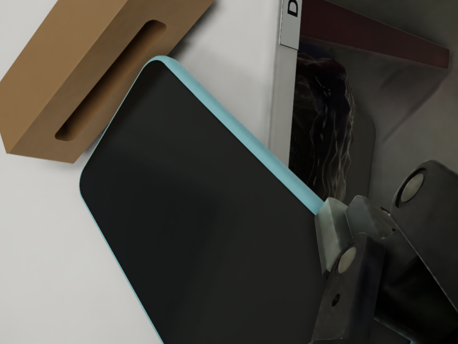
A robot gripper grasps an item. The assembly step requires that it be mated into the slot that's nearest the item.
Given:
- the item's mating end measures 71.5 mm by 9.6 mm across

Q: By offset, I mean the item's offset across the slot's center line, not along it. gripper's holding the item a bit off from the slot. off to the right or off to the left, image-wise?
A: to the left

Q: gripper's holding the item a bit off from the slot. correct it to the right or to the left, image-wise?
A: to the right

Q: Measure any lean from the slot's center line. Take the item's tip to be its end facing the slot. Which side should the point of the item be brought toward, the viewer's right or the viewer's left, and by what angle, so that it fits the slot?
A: The viewer's right, 7°

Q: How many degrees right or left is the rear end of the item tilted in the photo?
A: 7° right.

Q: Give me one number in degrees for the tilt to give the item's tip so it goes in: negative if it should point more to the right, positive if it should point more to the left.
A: -7°

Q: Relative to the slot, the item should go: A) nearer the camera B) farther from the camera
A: A

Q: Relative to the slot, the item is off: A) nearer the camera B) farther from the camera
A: B

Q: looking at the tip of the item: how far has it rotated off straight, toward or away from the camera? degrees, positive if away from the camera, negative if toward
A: +12°

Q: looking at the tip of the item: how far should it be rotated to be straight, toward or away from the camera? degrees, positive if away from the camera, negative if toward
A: -12°
